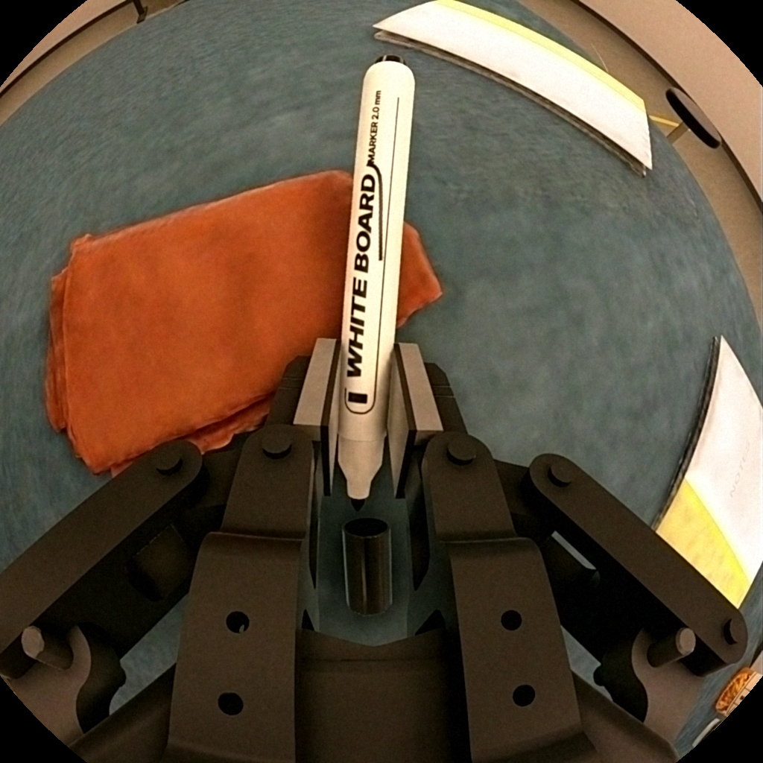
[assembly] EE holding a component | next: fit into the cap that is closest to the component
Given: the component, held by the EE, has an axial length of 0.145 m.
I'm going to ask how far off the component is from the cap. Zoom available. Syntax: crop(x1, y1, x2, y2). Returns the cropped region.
crop(280, 400, 430, 550)
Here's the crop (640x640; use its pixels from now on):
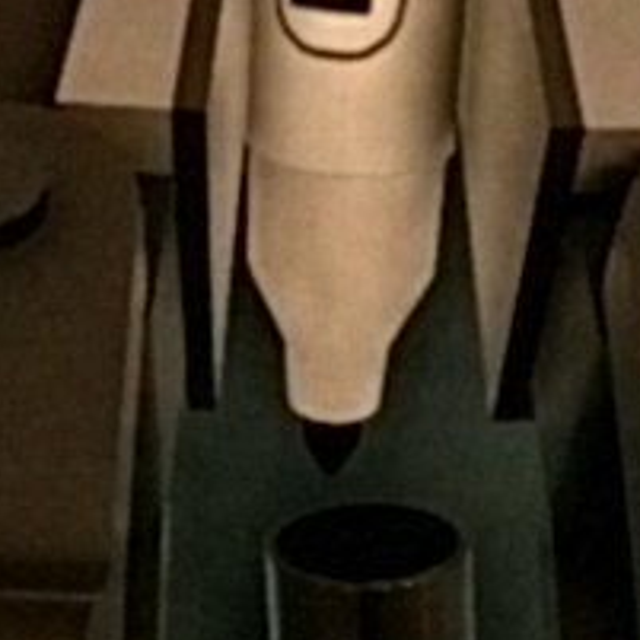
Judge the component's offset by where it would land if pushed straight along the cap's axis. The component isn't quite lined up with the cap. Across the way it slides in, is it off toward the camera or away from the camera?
away
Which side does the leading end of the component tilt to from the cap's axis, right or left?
Left
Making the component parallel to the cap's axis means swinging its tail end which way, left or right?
Left
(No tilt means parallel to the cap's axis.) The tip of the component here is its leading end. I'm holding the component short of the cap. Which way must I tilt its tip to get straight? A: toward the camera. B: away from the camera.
A
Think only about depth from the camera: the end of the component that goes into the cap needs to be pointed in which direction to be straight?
Toward the camera
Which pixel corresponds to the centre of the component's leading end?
(330, 468)
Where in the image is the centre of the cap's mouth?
(367, 540)
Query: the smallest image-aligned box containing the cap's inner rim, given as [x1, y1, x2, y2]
[278, 505, 455, 579]
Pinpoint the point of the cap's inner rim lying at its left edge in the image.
(277, 542)
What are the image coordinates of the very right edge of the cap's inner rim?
(456, 537)
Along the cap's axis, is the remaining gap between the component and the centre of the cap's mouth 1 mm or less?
No
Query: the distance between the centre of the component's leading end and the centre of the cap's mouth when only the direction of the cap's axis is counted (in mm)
5.1
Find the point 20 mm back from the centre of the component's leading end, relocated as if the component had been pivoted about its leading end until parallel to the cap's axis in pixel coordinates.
(321, 207)
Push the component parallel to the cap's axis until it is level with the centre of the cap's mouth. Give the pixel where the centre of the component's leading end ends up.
(332, 529)
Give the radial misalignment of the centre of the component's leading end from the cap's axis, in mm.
3.4
